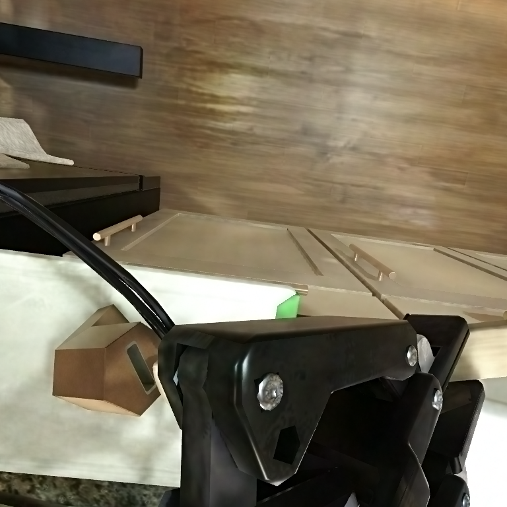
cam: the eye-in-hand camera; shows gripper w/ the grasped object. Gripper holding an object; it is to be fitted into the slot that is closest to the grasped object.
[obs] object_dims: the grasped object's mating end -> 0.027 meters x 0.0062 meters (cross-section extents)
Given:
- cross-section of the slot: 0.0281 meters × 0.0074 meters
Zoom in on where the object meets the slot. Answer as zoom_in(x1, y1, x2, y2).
zoom_in(60, 300, 210, 450)
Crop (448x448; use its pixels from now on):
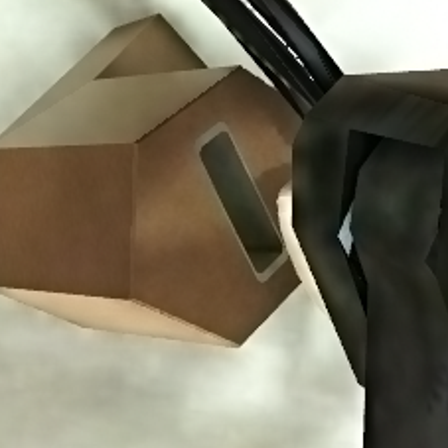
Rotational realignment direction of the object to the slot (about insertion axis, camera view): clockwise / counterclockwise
counterclockwise
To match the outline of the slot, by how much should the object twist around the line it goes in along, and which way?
Anticlockwise, 4°.
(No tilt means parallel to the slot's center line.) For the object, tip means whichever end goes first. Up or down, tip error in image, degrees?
Down 6°
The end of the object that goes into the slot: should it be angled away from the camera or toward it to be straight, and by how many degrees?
Away from the camera, 8°
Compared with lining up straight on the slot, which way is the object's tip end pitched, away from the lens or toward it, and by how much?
Toward the lens, 8°
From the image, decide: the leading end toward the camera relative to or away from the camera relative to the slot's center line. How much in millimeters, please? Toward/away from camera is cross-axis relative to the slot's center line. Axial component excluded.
4 mm away
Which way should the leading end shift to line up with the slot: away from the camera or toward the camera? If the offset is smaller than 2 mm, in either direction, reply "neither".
Toward
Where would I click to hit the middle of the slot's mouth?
[242, 202]
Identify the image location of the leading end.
[297, 249]
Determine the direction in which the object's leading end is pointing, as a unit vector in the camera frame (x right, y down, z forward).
[-0.90, 0.23, 0.38]
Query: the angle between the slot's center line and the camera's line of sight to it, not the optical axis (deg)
38
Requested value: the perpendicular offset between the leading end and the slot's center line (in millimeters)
9
